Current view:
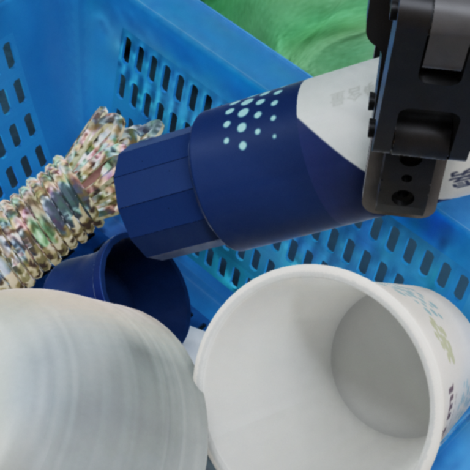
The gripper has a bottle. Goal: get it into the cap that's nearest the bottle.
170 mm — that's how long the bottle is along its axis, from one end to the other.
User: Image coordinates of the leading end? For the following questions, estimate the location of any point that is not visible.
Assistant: (146, 202)

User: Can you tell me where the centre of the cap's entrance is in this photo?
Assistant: (147, 292)

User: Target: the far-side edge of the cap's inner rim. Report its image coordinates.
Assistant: (178, 275)

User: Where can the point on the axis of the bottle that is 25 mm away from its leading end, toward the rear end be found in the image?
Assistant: (209, 185)

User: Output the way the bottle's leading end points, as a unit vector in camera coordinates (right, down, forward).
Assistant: [-0.88, 0.23, 0.41]

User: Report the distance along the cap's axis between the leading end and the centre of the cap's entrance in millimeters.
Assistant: 25 mm

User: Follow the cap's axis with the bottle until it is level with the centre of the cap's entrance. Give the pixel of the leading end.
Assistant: (96, 227)

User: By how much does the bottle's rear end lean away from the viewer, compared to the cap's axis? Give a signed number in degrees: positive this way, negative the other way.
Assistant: +9.0

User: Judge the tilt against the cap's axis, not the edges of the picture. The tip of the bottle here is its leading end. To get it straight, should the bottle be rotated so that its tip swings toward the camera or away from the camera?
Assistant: Away from the camera

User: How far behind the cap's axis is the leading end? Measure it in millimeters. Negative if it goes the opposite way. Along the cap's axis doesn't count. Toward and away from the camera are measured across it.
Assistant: -10

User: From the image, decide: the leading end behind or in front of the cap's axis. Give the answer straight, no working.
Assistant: In front
